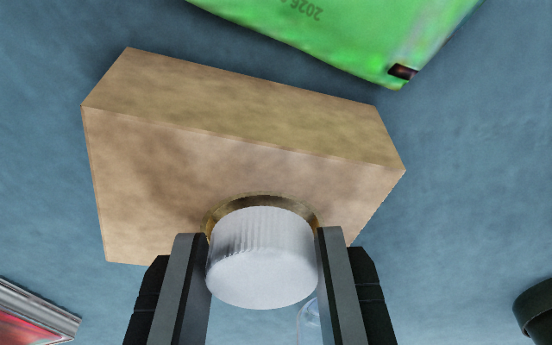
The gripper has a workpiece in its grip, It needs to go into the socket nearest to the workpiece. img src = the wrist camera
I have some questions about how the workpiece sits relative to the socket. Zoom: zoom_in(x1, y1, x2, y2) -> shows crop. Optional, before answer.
zoom_in(170, 100, 390, 320)
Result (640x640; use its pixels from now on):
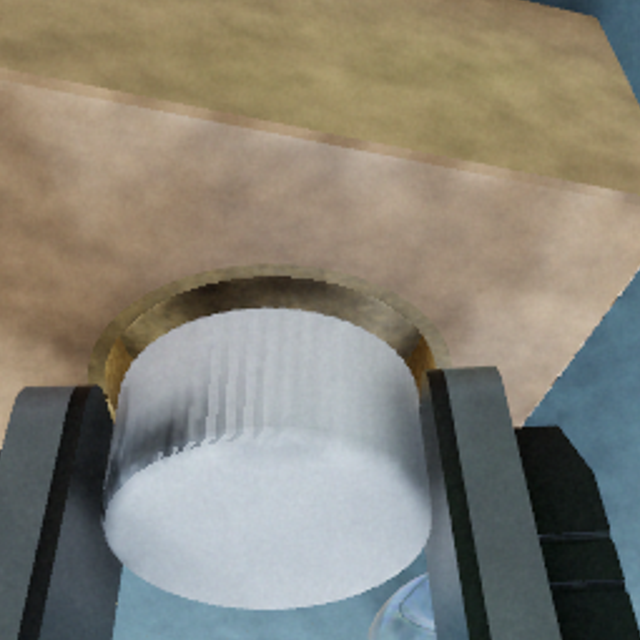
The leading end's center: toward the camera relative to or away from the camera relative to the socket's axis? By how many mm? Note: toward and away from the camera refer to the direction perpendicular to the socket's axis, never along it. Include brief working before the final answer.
Leading end at (269, 399), socket at (271, 388)
Gap along the axis ≈ 4.2 mm
Pushed straight in, it lands at (269, 368)
Its miss has a component of 20.1 px toward the camera
Scale that way ≈ 5.37 px/mm
Offset = 20.1 / 5.37 = 3.7 mm
Answer: Toward, 3.7 mm
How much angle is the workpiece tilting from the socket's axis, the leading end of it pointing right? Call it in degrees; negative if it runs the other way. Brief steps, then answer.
Leading end at (269, 399)
10 mm back along its center line: (268, 481)
If it were straight, that would be at (269, 483)
The difference has a component of 0.8 px left
At about 10.02 px/mm, that's 0.8 / 10.02 = 0.1 mm
Its tail end leans asin(0.1 / 10) = 1° that way, so its leading end points right
Answer: 1
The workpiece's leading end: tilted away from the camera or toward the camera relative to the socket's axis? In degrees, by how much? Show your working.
Leading end at (269, 399)
10 mm back along its center line: (268, 481)
If it were straight, that would be at (269, 483)
The difference has a component of 1.6 px toward the camera
At about 5.28 px/mm, that's 1.6 / 5.28 = 0.3 mm
Its tail end leans asin(0.3 / 10) = 2° that way, so its leading end points away from the camera
Answer: Away, 2°
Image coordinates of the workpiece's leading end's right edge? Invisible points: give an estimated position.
(416, 399)
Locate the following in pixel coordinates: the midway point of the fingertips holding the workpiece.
(265, 482)
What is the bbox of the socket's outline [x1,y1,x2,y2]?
[105, 276, 435, 476]
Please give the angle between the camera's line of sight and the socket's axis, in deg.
54°
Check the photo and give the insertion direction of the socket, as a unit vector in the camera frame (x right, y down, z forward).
[-0.03, -0.68, 0.73]
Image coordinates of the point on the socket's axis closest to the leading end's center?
(271, 419)
